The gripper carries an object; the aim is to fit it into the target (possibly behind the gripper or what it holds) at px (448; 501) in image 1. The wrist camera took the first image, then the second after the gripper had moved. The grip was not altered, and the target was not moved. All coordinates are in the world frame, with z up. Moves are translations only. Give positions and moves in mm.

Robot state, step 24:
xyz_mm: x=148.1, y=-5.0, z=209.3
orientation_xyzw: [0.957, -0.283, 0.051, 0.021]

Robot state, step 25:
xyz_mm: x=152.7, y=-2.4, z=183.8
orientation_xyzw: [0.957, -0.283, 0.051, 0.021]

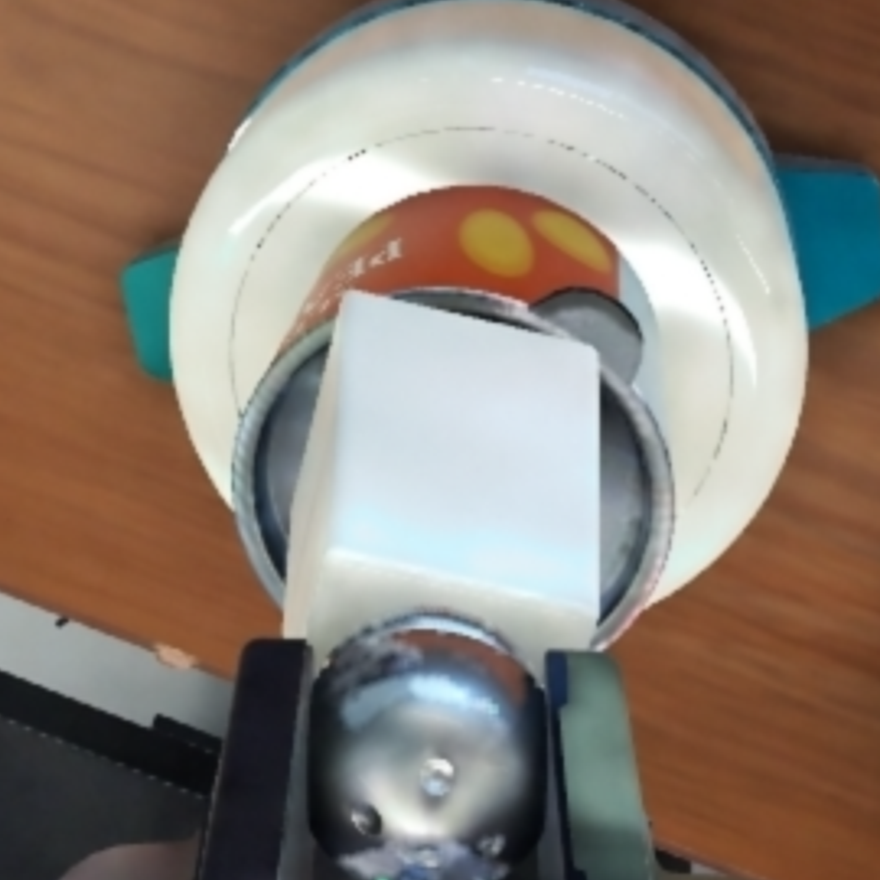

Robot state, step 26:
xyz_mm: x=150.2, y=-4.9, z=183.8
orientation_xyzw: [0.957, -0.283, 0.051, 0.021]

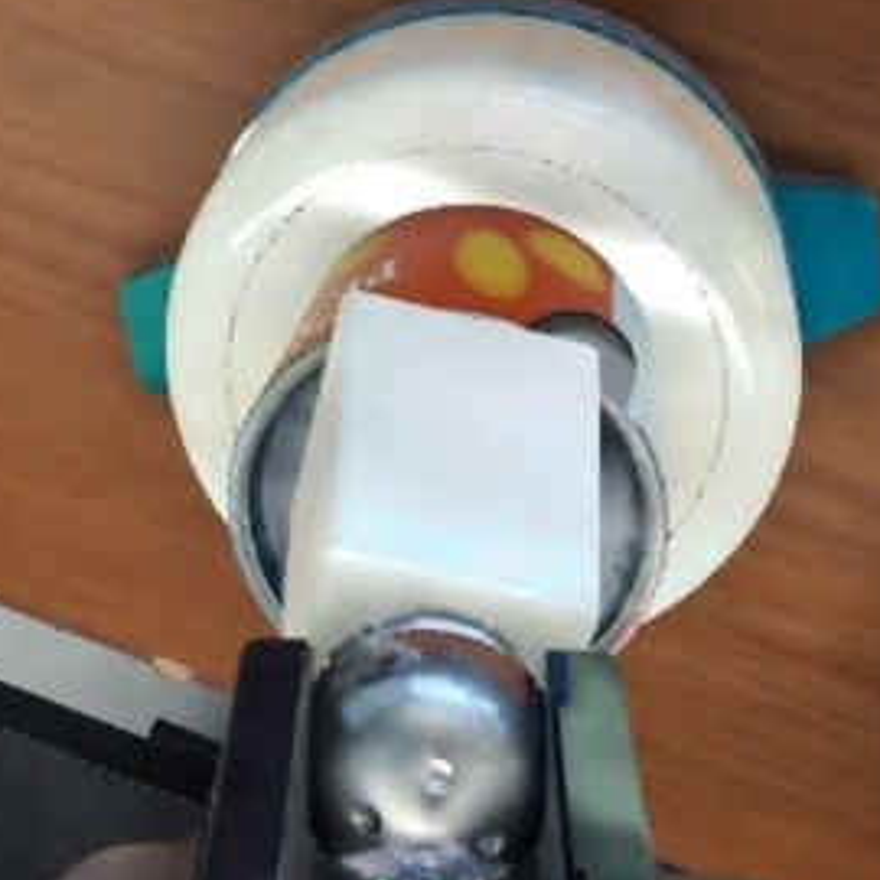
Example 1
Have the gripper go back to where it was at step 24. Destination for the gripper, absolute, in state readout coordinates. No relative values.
x=148.1, y=-5.0, z=209.3
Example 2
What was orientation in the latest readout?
[0.957, -0.283, 0.051, 0.021]
